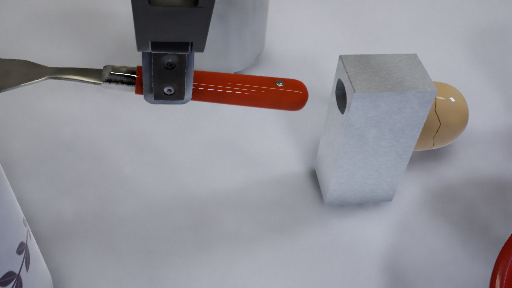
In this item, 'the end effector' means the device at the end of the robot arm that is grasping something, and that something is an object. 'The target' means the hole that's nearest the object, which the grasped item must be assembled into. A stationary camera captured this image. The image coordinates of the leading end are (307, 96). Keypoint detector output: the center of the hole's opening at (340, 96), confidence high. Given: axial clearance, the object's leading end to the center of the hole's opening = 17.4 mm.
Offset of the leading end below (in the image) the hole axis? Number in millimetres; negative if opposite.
-0.5
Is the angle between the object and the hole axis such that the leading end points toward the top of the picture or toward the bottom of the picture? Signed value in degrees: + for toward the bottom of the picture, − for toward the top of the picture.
6.3
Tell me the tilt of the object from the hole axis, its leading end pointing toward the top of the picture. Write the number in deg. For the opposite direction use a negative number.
-6.3
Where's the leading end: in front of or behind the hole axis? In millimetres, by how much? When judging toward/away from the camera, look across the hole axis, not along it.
1.0 mm behind
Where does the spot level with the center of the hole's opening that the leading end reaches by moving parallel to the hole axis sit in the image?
(340, 95)
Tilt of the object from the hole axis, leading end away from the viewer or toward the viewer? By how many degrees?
6.5° away
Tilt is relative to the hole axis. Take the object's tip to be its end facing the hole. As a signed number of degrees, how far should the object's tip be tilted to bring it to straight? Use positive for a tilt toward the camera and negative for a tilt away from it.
+6.5°
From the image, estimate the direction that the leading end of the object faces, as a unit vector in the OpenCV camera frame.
[0.97, 0.06, 0.25]
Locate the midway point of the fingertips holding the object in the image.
(166, 86)
